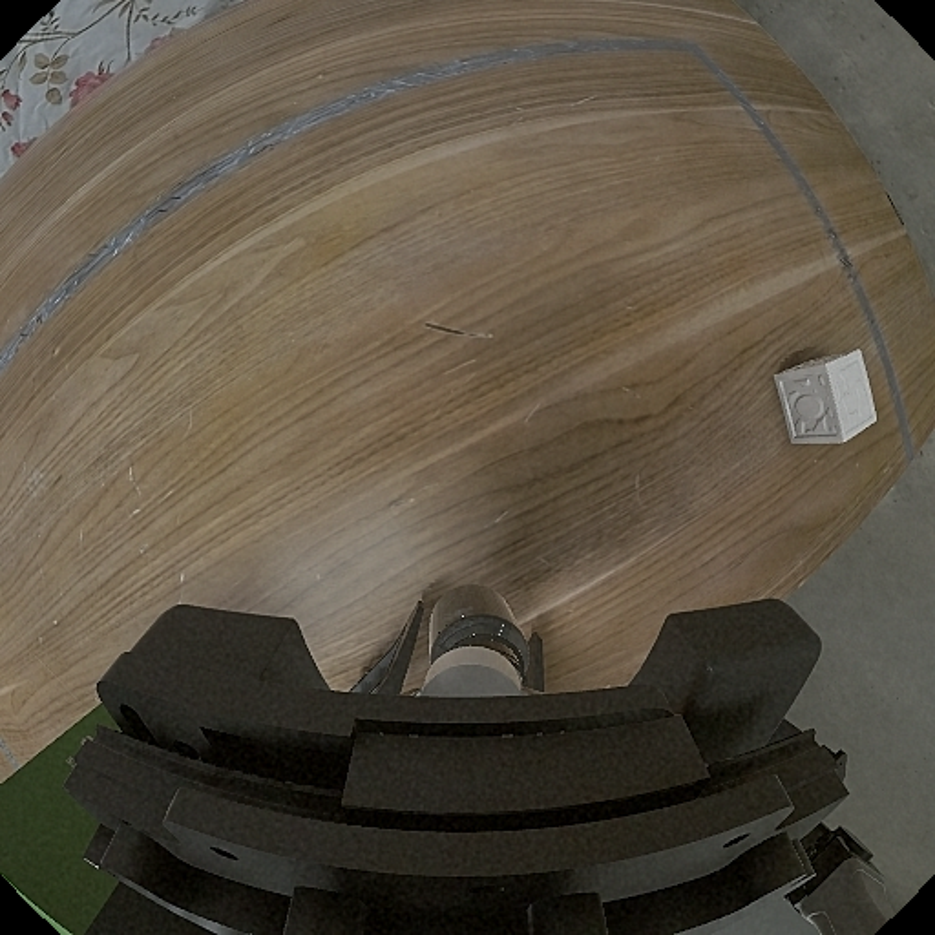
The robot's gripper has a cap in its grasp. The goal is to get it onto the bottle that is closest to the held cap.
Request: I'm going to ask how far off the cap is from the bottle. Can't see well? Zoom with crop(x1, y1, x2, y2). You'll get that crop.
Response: crop(320, 560, 560, 800)
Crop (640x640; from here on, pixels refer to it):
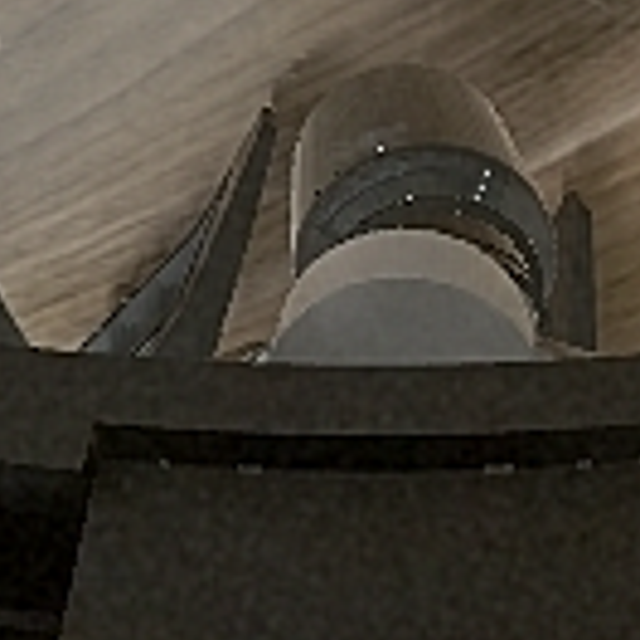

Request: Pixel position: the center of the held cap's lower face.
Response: [405, 344]

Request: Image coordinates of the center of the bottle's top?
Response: [447, 352]

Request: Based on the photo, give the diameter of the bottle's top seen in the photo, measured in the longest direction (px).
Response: 221 px

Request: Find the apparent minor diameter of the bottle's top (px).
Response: 178 px

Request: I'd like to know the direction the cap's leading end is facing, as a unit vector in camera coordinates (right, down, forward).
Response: [0.04, 0.07, 1.00]

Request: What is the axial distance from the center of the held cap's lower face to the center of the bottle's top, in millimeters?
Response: 3.7 mm

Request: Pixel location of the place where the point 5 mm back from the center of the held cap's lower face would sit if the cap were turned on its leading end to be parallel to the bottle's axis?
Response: [408, 362]

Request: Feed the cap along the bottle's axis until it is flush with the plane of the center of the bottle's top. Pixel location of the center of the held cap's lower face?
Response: [403, 332]

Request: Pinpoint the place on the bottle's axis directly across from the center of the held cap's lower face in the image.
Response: [450, 365]

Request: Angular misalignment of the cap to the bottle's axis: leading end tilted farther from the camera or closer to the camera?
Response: farther

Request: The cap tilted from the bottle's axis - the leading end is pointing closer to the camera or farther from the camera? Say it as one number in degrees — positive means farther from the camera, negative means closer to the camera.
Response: +7

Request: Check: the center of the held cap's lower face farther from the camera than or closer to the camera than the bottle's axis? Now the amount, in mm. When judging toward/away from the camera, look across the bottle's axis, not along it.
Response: closer, 5.2 mm

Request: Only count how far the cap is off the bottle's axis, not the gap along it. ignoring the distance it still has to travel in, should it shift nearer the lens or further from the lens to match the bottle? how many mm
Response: further from the lens, 5.2 mm
